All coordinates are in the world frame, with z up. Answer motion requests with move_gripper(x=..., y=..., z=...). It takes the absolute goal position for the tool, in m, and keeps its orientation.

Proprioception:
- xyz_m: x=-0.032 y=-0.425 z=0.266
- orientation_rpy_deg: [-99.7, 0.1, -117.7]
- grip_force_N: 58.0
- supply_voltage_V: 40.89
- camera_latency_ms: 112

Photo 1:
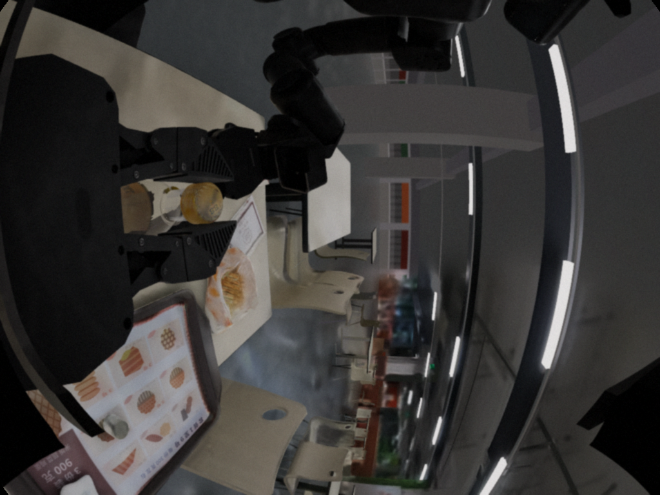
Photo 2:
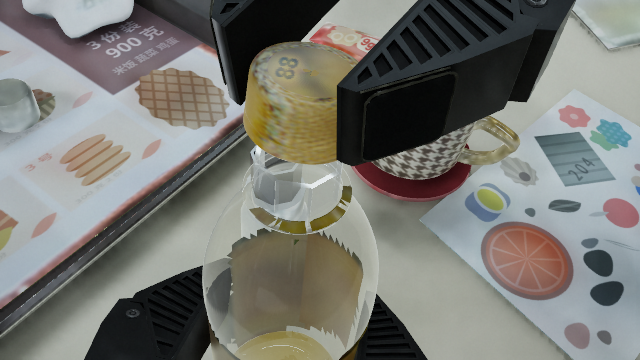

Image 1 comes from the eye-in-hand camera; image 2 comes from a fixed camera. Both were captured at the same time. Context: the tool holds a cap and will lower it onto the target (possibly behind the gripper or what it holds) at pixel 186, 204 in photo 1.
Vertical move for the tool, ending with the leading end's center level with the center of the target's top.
move_gripper(x=-0.032, y=-0.425, z=0.256)
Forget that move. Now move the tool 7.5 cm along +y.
move_gripper(x=-0.032, y=-0.350, z=0.266)
